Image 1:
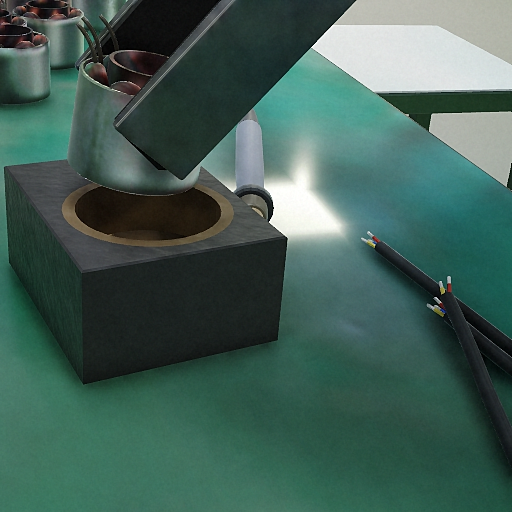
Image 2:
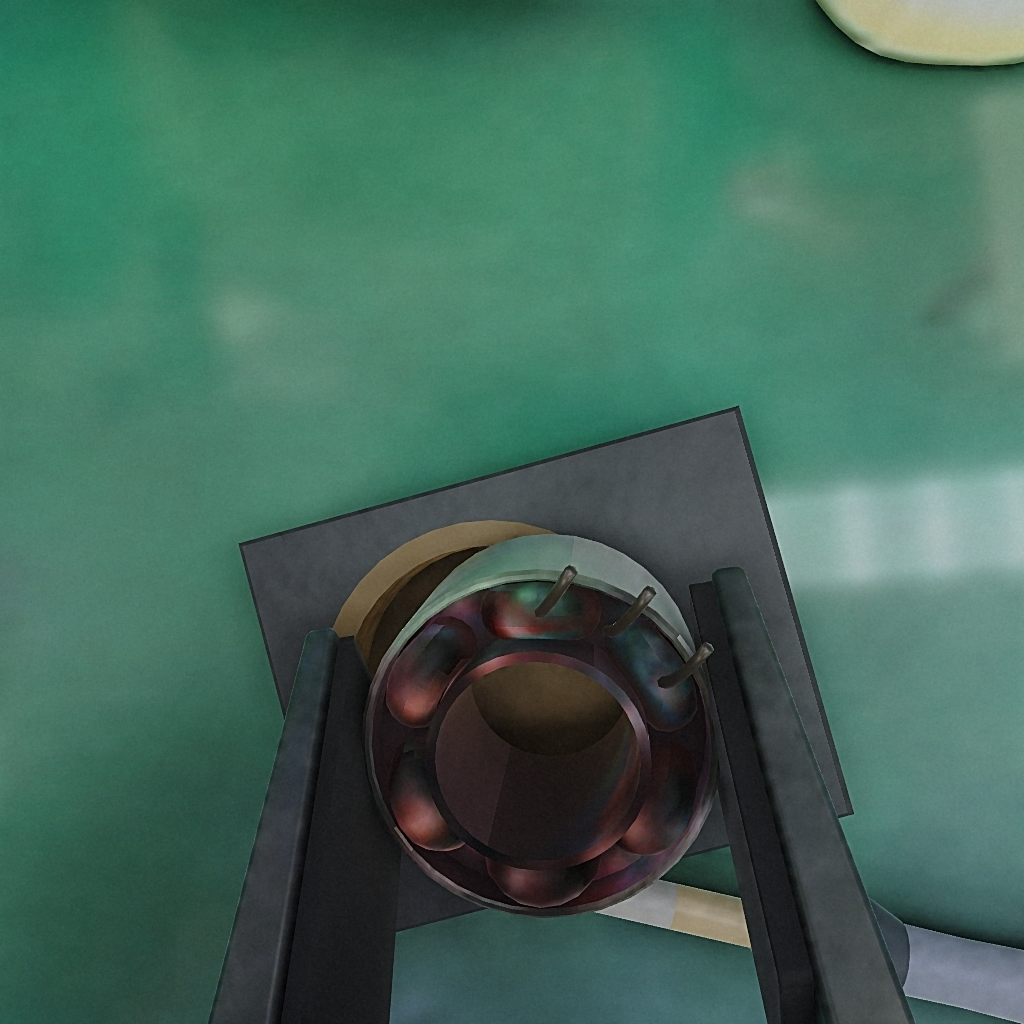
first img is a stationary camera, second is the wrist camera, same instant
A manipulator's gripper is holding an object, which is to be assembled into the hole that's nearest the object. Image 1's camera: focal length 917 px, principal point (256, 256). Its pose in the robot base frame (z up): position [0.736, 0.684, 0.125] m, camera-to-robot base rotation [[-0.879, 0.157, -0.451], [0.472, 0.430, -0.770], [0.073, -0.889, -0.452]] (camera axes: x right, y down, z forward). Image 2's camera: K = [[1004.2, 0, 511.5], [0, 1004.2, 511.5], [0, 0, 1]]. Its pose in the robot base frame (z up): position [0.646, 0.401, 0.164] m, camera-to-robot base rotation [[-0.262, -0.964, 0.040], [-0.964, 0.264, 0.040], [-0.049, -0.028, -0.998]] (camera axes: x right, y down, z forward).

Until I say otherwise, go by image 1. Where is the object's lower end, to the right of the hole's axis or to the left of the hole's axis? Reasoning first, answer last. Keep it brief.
Leading end at (133, 167), hole at (148, 208)
Gap along the axis ≈ 11.0 mm
Pushed straight in, it lands at (132, 196)
Its miss has a component of 16.3 px to the left
Scale that way ≈ 2.92 px/mm
Offset = 16.3 / 2.92 = 5.6 mm
Answer: Left
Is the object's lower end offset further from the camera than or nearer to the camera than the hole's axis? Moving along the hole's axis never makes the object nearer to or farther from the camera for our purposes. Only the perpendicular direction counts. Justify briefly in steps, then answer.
Leading end at (133, 167), hole at (148, 208)
Gap along the axis ≈ 11.0 mm
Pushed straight in, it lands at (132, 196)
Its miss has a component of 11.2 px further from the camera
Scale that way ≈ 1.18 px/mm
Offset = 11.2 / 1.18 = 9.5 mm
Answer: Further
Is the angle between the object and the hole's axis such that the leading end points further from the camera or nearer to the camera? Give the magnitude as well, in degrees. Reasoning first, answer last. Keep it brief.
If it were straight, the object would be seen about 68° from end-on
It's seen about 67° from end-on
Its tail end leans 68 - 67 = 1° nearer to the camera, so its leading end points further from the camera
Answer: Further, 1°
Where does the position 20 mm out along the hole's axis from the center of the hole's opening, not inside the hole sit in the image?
(150, 153)
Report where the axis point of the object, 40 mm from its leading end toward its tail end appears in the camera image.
(153, 54)
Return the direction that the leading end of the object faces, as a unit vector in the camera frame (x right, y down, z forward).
[-0.22, 0.87, 0.44]
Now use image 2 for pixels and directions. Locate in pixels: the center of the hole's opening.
(490, 693)
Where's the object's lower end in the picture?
(550, 676)
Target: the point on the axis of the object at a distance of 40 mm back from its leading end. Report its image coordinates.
(535, 771)
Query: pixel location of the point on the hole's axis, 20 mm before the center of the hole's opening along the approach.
(481, 714)
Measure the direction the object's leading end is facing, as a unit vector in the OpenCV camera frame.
[0.08, -0.12, 0.99]
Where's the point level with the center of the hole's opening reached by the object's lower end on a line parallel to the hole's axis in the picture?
(551, 667)
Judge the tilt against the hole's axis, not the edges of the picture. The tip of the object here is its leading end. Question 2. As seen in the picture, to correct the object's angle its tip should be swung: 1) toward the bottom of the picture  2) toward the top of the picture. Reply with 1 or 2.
1
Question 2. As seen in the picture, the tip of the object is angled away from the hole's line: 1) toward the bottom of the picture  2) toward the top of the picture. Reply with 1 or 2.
2
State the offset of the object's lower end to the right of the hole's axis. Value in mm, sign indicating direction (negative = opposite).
10.1
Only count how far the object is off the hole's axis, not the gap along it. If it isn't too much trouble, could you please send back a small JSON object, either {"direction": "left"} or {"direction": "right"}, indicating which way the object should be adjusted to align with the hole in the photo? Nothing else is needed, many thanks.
{"direction": "left"}
